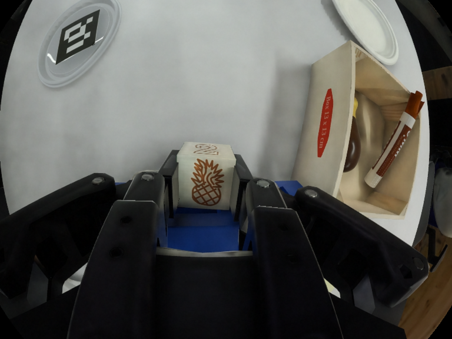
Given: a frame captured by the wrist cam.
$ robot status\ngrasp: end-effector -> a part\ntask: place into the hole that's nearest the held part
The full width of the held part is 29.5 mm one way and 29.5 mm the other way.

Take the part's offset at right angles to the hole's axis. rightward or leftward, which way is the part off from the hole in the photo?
rightward
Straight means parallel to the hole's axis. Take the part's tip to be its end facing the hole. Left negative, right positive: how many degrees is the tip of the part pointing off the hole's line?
-3.9°
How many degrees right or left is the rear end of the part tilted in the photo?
3.9° right.
